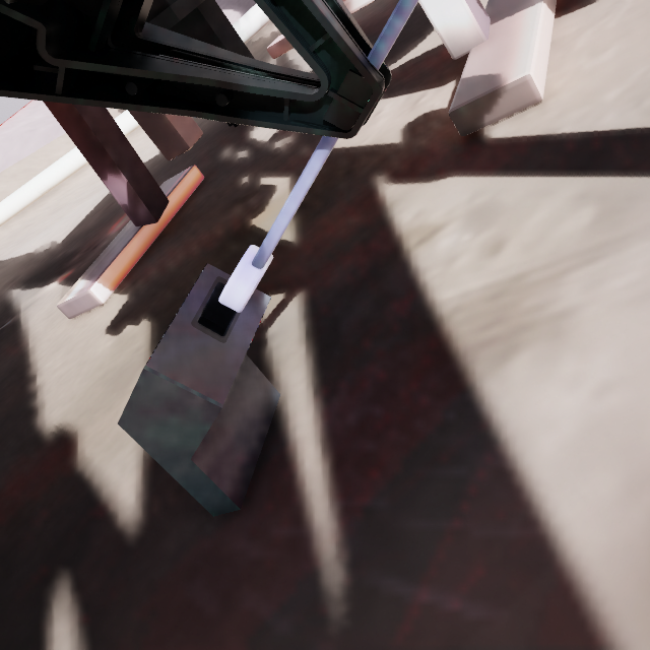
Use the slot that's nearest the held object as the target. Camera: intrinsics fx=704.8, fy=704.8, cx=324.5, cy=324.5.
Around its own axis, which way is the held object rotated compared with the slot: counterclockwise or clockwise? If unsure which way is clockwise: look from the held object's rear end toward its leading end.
Clockwise
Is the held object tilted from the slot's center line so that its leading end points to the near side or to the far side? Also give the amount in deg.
Near side, 6.7 degrees
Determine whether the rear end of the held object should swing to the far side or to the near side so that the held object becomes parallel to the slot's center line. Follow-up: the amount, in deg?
Near side, 6.7 degrees
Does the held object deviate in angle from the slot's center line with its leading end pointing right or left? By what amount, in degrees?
Left, 0.8 degrees
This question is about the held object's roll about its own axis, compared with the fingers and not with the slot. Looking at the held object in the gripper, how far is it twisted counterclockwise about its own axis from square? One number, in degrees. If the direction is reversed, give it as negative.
-1.3
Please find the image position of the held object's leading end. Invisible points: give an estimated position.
[232, 303]
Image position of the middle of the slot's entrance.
[221, 308]
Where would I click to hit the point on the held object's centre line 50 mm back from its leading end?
[319, 149]
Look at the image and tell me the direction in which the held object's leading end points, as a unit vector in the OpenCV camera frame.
[-0.48, 0.70, 0.53]
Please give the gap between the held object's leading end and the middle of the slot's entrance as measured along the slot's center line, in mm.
3.4 mm
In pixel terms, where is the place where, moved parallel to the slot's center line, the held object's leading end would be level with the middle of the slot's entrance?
[227, 311]
